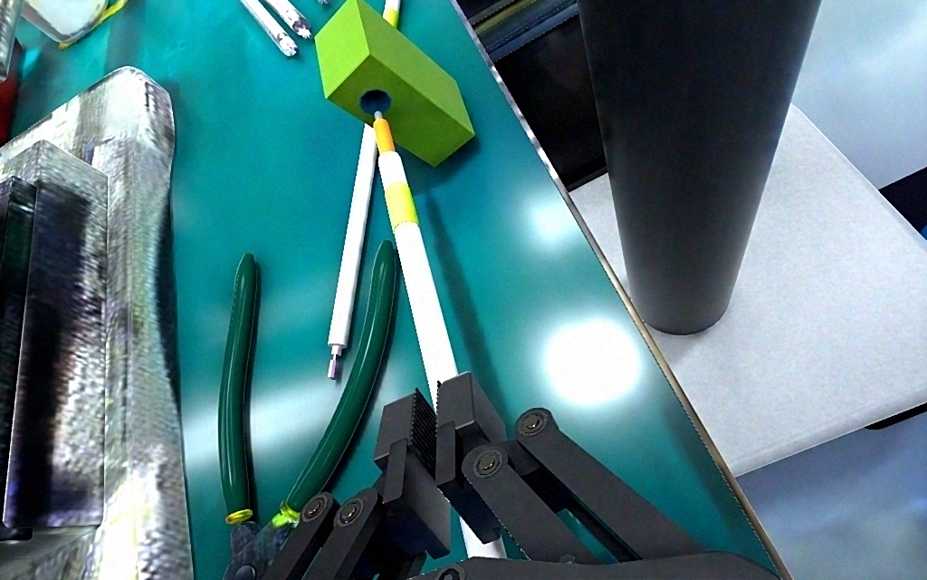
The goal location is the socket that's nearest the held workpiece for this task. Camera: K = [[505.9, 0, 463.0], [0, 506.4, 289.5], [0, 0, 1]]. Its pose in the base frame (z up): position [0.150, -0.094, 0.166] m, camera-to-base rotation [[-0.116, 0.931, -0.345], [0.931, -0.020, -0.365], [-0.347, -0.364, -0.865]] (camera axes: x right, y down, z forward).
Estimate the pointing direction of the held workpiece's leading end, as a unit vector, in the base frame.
[-0.91, -0.41, -0.09]
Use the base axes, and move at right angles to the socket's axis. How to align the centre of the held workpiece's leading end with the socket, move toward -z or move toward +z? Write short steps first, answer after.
Move to the right ≈ 0.1 mm, along [-0.36, 0.88, -0.32]
Move away from the viewer ≈ -3.8 mm, along [0.12, -0.30, -0.95]
z: 0.1 × -0.32 + -3.8 × -0.95 = 3.6 mm
Final answer: +z
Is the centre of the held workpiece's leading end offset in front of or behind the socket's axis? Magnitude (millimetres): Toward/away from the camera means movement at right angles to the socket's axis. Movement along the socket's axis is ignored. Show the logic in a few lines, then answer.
Leading end at (377,113), socket at (375,102)
Gap along the axis ≈ 1.5 mm
Pushed straight in, it lands at (377,110)
Its miss has a component of 8.6 px away from the viewer
Scale that way ≈ 2.23 px/mm
Offset = 8.6 / 2.23 = 3.9 mm
Final answer: behind, 3.9 mm
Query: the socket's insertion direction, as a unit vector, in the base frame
[-0.93, -0.38, 0.00]
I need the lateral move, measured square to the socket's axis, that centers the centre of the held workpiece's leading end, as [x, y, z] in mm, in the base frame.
[-0.5, 1.2, 3.6]
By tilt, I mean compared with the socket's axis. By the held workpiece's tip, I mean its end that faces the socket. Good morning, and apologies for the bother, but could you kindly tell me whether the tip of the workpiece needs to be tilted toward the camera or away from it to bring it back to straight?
Toward
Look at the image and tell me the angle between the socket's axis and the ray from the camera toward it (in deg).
41°
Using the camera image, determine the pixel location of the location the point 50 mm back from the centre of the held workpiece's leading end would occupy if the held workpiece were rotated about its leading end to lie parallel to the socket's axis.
(404,222)
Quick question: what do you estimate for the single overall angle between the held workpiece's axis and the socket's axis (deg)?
6°
